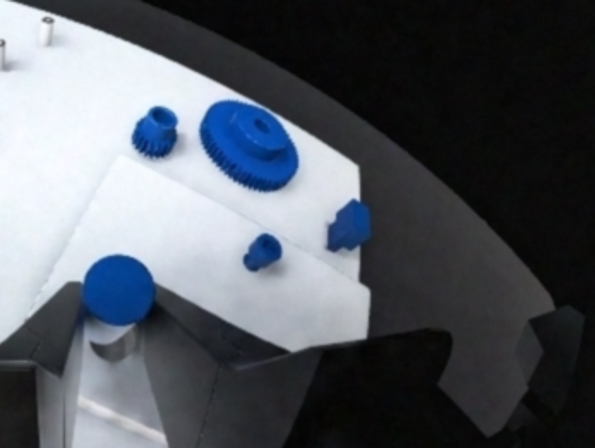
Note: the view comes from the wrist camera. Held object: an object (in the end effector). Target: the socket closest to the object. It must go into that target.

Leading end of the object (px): (102, 320)
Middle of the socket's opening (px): (112, 338)
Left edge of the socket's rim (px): (89, 337)
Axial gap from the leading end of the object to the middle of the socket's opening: 10.1 mm
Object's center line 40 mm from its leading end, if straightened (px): (135, 274)
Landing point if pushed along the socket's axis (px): (96, 328)
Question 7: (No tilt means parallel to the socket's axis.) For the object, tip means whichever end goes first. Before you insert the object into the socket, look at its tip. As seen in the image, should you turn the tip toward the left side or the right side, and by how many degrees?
The left side, 8 degrees
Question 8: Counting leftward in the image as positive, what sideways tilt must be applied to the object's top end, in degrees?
-8°
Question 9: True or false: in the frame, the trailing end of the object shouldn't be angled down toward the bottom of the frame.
True
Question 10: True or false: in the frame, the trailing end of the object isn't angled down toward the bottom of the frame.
False
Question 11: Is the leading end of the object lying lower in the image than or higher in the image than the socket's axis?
Higher
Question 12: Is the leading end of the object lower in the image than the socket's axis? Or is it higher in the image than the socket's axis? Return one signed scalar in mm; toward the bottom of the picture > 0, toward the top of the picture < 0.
-3.5
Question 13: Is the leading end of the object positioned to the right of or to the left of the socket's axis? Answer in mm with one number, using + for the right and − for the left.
-5.7
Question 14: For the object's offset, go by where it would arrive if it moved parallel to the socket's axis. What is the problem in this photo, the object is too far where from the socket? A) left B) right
A
